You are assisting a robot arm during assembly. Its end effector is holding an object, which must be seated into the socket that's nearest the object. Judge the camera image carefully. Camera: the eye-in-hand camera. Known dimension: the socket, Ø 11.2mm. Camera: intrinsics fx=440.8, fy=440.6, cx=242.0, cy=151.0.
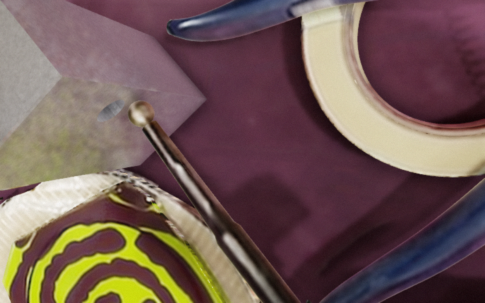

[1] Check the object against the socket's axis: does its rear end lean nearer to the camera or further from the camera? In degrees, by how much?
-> further, 3 deg
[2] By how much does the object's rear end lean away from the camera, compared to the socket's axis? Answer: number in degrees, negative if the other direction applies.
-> 3
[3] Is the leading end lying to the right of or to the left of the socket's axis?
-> right
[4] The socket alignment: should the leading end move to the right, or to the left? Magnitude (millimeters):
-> left, 7.7 mm
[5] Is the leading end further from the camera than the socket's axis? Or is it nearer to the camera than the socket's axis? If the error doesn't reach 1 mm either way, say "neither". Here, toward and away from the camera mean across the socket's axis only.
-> further
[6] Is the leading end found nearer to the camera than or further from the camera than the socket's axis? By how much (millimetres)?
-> further, 6.6 mm
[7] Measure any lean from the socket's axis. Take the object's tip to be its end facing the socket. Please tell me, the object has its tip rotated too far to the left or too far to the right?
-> Too far to the right.
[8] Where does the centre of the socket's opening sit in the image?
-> (111, 111)
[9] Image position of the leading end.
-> (133, 103)
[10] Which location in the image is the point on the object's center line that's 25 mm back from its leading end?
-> (174, 157)
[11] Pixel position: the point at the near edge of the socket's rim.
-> (106, 106)
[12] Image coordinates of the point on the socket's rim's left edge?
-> (97, 121)
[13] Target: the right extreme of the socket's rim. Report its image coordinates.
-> (124, 101)
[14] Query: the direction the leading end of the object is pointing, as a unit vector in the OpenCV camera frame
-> [-0.61, -0.79, 0.10]
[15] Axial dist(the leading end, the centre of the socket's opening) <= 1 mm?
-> yes
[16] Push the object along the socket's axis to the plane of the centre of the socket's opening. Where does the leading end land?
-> (133, 103)
